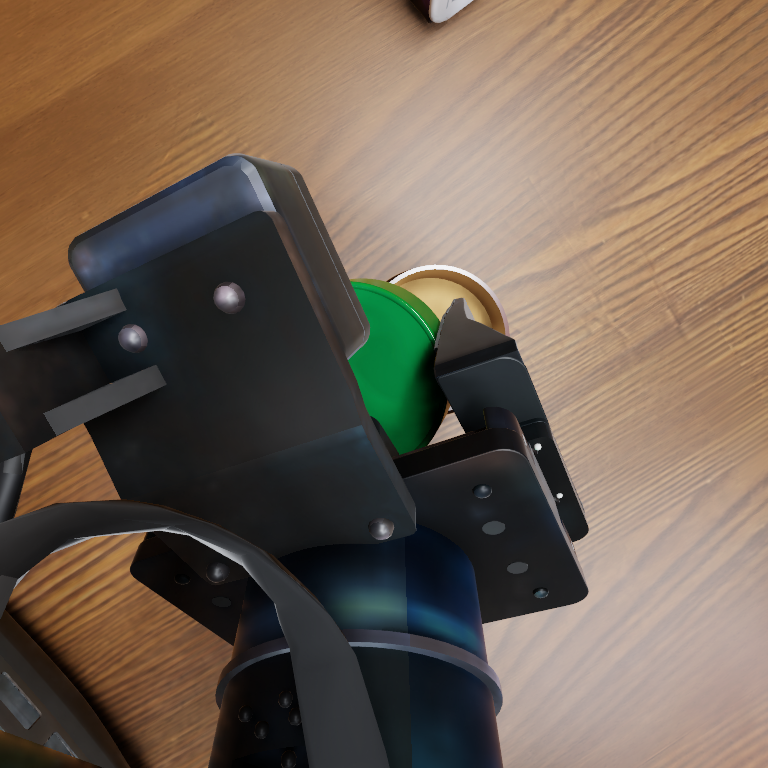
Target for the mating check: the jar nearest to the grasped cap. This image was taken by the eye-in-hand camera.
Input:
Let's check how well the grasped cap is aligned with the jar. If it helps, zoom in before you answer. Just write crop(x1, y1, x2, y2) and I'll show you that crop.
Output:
crop(220, 180, 660, 620)
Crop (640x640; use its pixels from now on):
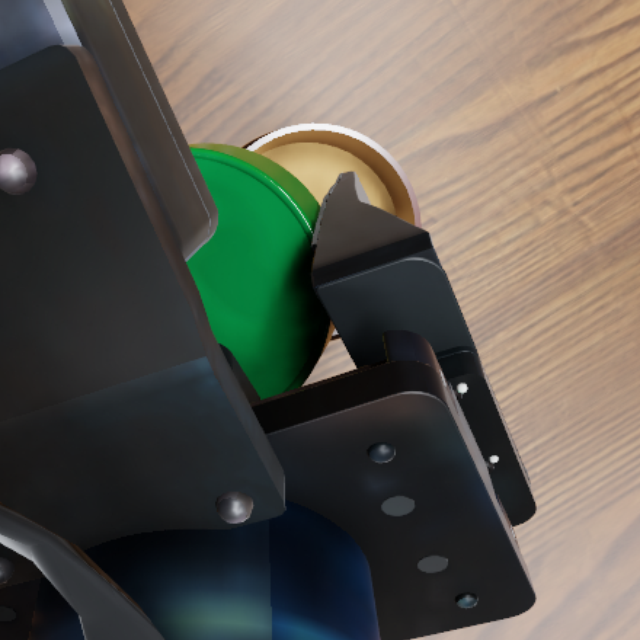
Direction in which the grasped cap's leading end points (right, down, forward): [0.22, -0.20, 0.95]
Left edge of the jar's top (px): (208, 229)
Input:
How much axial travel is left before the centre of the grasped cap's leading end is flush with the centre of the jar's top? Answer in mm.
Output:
Unclear when looking along the axis: probably 19 to 42 mm. A look from the side would settle it.
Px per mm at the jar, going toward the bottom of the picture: 3.6
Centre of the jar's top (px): (315, 230)
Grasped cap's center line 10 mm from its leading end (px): (197, 287)
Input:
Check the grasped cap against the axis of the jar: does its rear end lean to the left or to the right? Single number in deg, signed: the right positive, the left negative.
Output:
-15
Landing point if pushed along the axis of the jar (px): (208, 280)
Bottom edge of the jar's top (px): (315, 337)
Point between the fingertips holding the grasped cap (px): (224, 246)
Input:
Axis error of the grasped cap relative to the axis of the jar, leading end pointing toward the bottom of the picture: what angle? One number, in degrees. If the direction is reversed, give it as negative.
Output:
-11
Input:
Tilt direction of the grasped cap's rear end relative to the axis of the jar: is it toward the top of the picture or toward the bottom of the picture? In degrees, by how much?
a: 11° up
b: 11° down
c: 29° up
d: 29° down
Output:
b
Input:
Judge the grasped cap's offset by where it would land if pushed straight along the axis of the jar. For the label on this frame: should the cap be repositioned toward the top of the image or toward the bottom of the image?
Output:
Top
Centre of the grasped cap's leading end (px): (209, 279)
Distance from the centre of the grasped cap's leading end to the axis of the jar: 32.7 mm
